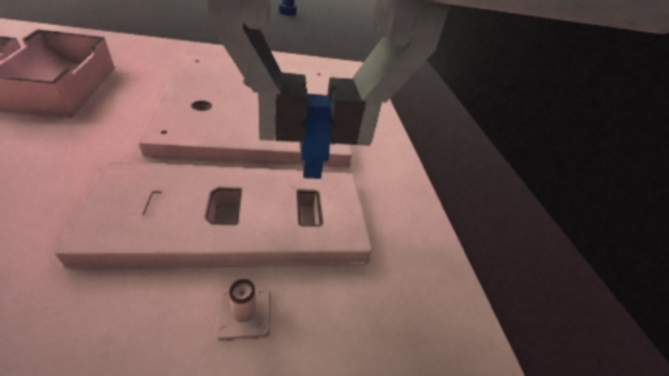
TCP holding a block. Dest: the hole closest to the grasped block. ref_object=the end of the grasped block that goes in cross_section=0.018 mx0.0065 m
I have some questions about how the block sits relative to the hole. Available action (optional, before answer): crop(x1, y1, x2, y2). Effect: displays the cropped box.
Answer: crop(180, 40, 440, 300)
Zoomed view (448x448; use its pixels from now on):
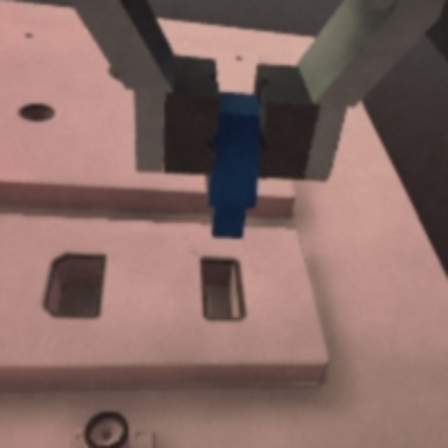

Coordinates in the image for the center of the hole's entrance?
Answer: [221, 287]

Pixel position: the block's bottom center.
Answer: [224, 213]

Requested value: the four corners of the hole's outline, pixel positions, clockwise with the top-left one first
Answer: [203, 260], [234, 261], [241, 316], [207, 316]

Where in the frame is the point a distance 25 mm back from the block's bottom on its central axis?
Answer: [235, 106]

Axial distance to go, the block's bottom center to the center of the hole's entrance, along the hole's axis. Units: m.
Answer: 0.0302 m

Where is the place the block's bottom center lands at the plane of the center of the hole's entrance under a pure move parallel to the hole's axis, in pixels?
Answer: [210, 303]

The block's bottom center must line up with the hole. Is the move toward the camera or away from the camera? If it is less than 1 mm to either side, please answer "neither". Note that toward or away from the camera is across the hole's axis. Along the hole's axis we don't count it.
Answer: Away

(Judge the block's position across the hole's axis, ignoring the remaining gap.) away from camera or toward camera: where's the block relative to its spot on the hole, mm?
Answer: toward camera, 6.2 mm

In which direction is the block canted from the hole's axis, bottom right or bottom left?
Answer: Right

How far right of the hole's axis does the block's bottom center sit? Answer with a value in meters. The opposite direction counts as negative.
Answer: -0.0021

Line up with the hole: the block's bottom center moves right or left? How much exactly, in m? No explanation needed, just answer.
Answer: Right, 0.0021 m

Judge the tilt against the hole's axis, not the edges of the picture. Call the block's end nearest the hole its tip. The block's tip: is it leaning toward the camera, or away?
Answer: toward

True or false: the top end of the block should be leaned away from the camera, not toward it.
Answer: False

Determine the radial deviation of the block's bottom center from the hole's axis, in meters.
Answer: 0.0065 m

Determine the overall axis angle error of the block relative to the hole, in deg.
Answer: 5 degrees
